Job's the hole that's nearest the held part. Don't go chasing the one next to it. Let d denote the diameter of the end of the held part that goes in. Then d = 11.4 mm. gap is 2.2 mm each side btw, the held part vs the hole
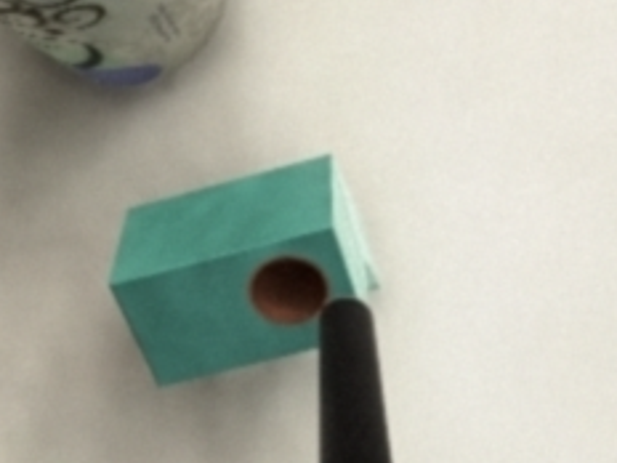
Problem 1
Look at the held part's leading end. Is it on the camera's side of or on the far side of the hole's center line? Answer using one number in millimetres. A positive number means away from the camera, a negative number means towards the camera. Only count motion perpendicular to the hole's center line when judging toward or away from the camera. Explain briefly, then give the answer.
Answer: Leading end at (345, 312), hole at (289, 290)
Gap along the axis ≈ 16.8 mm
Pushed straight in, it lands at (343, 267)
Its miss has a component of 23.0 px towards the camera
Scale that way ≈ 4.03 px/mm
Offset = 23.0 / 4.03 = 5.7 mm
So: -5.7

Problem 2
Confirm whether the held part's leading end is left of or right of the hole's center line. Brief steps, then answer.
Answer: Leading end at (345, 312), hole at (289, 290)
Gap along the axis ≈ 16.8 mm
Pushed straight in, it lands at (343, 267)
Its miss has a component of 54.9 px right
Scale that way ≈ 4.75 px/mm
Offset = 54.9 / 4.75 = 11.6 mm
So: right

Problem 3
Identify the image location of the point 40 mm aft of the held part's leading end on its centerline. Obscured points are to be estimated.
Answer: (354, 447)

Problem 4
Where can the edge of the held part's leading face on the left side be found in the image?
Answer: (320, 313)

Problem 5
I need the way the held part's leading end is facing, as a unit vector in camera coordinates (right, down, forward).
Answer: [-0.04, -0.62, 0.79]

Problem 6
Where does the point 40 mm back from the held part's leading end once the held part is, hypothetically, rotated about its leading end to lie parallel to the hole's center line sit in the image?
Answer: (351, 445)
